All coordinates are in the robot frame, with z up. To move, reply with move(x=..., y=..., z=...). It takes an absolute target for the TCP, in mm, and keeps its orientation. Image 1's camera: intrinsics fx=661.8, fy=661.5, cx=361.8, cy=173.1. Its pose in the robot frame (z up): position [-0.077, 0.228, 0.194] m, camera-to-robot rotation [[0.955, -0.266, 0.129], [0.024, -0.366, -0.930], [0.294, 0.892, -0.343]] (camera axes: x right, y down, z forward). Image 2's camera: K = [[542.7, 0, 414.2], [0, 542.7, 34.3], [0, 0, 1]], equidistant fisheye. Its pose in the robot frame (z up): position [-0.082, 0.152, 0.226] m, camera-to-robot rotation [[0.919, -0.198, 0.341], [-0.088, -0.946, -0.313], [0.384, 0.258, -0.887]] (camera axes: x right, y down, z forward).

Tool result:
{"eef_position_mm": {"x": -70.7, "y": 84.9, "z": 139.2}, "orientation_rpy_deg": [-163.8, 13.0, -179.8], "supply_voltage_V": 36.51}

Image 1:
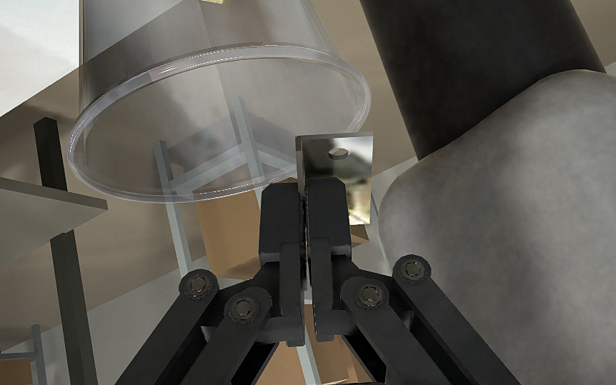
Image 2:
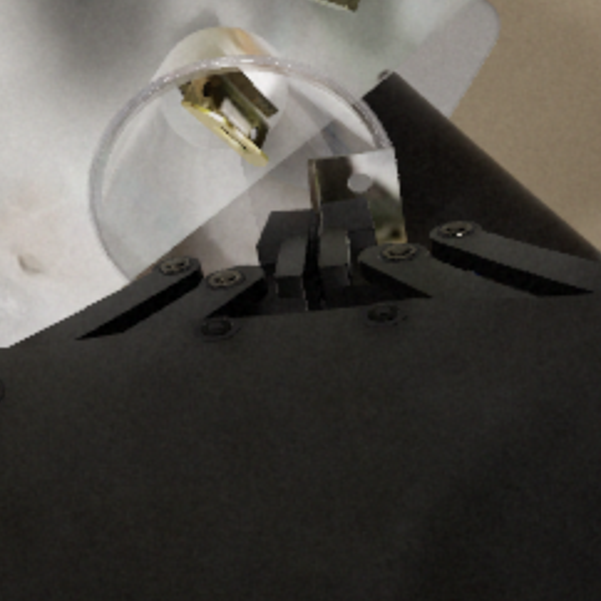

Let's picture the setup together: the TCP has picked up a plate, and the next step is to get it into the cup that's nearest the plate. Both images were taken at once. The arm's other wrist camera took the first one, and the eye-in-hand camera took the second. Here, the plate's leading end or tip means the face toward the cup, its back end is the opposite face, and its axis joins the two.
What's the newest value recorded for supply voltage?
36.51 V

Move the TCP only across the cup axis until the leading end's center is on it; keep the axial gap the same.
move(x=-92.3, y=89.4, z=139.2)
